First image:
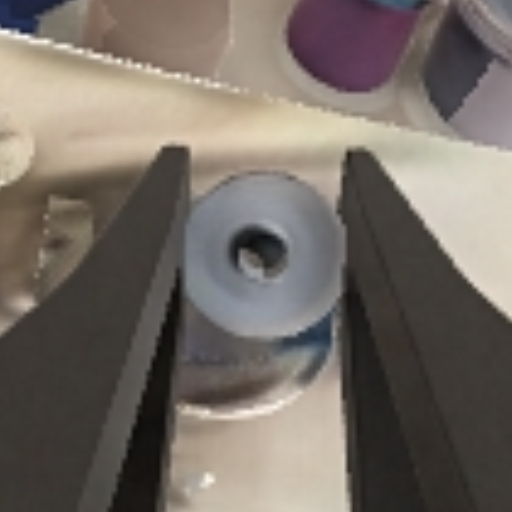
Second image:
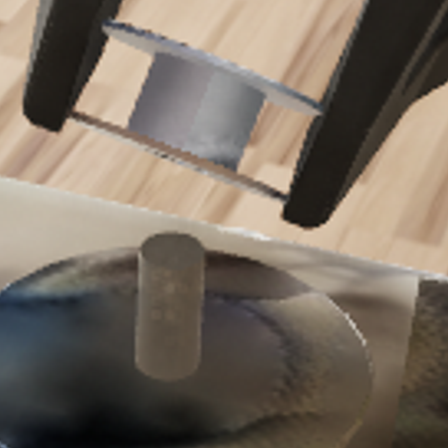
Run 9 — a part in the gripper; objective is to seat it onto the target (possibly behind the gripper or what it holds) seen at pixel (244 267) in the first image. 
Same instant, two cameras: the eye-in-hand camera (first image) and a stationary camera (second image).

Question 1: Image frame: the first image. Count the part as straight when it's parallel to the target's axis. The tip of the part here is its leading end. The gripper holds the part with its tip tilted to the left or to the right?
The tip is tilted to the right.
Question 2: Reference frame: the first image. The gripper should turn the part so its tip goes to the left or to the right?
So the tip goes to the left.
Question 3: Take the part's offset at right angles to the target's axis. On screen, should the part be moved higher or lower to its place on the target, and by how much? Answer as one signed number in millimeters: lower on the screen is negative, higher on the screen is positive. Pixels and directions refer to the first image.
+0.8 mm
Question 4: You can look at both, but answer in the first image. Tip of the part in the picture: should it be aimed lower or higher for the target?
lower
